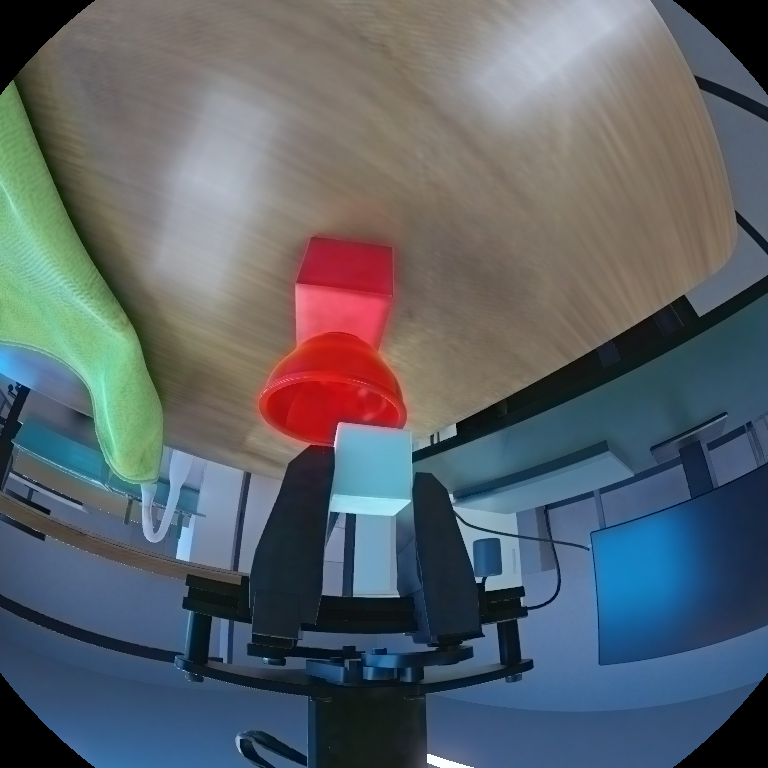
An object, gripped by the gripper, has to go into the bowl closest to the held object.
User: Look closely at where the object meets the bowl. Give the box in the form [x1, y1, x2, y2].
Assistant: [280, 210, 610, 540]
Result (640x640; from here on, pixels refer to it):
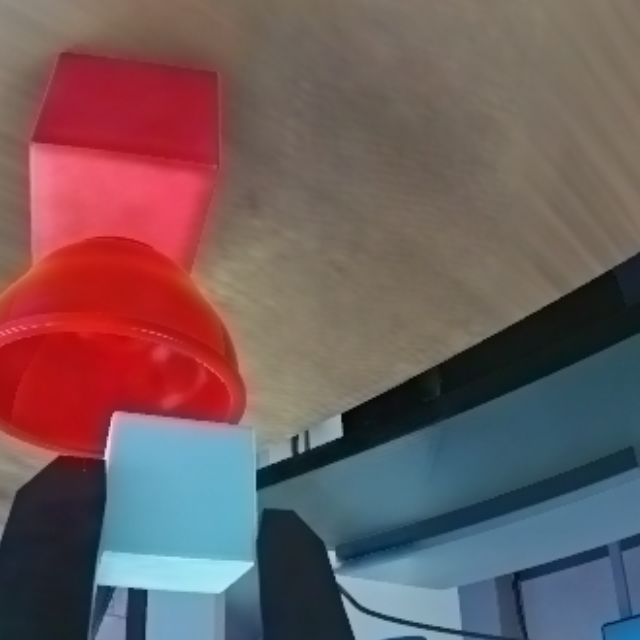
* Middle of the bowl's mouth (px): [100, 405]
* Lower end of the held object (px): [173, 446]
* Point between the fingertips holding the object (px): [169, 528]
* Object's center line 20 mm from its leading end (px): [169, 557]
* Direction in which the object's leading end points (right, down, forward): [0.01, -0.83, 0.56]
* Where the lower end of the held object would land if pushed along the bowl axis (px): [173, 435]
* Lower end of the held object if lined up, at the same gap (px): [99, 417]
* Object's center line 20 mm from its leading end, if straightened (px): [169, 558]

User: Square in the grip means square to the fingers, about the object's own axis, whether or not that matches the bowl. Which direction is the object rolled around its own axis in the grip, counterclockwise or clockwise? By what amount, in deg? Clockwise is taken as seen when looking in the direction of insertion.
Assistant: Clockwise, 2°

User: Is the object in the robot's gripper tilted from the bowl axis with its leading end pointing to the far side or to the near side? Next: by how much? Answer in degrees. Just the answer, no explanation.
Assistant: Far side, 1°

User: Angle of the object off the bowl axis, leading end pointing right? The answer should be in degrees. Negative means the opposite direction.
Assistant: 0

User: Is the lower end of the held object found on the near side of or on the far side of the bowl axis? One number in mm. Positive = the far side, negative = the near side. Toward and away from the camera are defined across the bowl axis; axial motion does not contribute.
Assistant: 9.5

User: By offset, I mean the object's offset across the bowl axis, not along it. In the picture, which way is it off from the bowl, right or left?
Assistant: right

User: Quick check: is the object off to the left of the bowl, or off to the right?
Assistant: It's off to the right.
